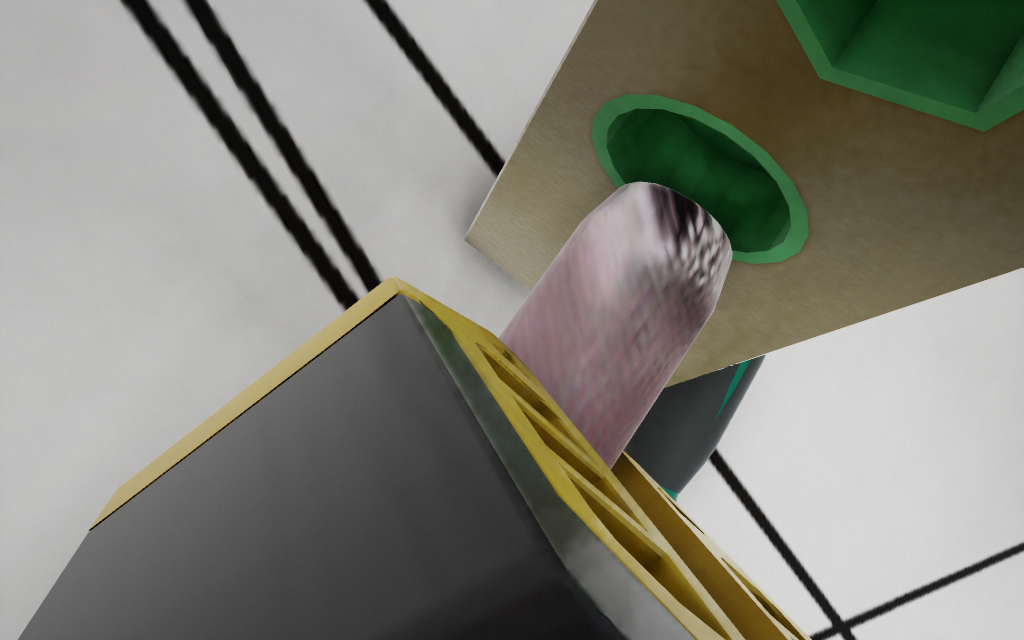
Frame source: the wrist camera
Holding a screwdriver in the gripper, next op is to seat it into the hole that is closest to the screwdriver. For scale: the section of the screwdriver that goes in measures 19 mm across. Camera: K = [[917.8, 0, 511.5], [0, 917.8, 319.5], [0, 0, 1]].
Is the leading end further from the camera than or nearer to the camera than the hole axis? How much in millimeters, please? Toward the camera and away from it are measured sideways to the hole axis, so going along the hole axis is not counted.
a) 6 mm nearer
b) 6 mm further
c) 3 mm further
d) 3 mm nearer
b

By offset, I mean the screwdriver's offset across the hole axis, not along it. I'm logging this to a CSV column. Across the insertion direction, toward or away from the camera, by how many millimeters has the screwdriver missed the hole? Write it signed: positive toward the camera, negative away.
-6

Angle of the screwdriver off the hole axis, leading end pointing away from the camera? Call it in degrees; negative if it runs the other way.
-2

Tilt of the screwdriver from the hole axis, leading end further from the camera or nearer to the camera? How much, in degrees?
2° nearer

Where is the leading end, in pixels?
x=680, y=215

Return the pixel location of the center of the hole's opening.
x=694, y=184

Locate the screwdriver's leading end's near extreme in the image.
x=698, y=191

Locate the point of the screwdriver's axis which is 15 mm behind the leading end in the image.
x=615, y=312

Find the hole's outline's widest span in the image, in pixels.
208

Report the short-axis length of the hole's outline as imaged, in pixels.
104

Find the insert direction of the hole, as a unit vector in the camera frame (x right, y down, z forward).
[0.56, -0.78, 0.27]

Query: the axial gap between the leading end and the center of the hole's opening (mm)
1

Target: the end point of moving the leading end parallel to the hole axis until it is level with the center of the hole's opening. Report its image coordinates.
x=685, y=209
